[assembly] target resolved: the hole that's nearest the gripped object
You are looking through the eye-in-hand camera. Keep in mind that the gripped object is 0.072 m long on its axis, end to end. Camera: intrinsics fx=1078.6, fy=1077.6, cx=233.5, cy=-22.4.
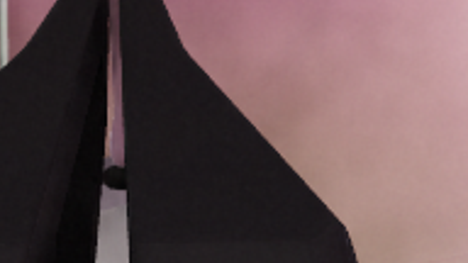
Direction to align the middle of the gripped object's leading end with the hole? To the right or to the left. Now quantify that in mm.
0 mm
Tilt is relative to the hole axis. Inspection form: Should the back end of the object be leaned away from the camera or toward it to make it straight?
The back end should be leaned 15° away from the camera.
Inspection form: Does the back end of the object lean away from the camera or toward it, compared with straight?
The back end leans 15° toward the camera.
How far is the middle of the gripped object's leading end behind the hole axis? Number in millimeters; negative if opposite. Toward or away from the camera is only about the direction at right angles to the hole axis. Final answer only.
3
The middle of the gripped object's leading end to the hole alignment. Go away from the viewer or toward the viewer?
Toward
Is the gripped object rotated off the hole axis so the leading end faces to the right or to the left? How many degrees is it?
Right, 1°
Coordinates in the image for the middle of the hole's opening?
(122, 176)
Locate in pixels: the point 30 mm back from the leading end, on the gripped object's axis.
(117, 45)
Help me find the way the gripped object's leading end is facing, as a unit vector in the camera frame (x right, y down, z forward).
[-0.04, 0.74, 0.67]
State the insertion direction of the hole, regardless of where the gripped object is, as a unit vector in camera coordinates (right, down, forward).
[-0.03, 0.89, 0.46]
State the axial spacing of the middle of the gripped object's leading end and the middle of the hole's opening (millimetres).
1 mm
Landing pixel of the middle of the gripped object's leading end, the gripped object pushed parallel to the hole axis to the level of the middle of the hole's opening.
(122, 166)
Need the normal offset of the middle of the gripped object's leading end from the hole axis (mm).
3 mm
